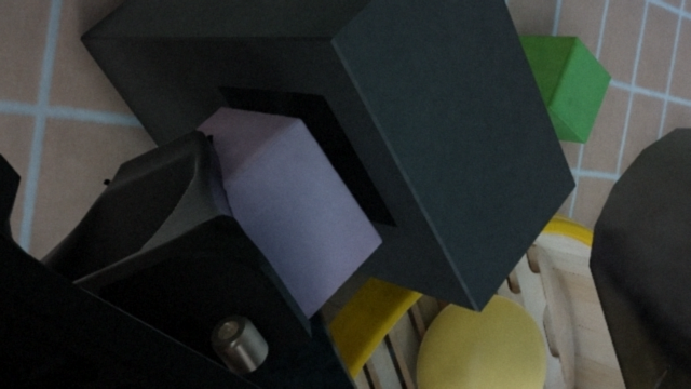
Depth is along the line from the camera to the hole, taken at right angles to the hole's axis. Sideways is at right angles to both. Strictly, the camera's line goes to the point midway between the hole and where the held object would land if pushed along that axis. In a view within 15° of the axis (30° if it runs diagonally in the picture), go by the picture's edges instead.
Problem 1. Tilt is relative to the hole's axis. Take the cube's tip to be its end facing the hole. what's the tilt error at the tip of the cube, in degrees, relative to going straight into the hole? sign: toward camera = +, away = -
+4°

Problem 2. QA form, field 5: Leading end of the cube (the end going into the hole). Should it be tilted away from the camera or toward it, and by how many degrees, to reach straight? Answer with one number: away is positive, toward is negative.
4°

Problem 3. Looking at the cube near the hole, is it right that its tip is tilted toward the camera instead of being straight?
Yes

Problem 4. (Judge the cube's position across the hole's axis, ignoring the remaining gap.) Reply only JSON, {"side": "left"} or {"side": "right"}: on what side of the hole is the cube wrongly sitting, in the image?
{"side": "right"}

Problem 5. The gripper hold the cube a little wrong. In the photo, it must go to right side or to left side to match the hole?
Left side

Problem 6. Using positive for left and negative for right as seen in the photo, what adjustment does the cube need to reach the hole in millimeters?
+1.8 mm

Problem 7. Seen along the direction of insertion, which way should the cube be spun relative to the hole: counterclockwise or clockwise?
It should be spun clockwise.

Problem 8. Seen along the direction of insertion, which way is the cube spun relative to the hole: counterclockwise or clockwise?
It's spun counterclockwise.

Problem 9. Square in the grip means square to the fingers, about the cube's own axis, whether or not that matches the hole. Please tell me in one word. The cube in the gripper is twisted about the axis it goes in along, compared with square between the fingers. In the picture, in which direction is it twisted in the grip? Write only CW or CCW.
CCW

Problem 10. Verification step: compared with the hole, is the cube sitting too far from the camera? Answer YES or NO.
YES
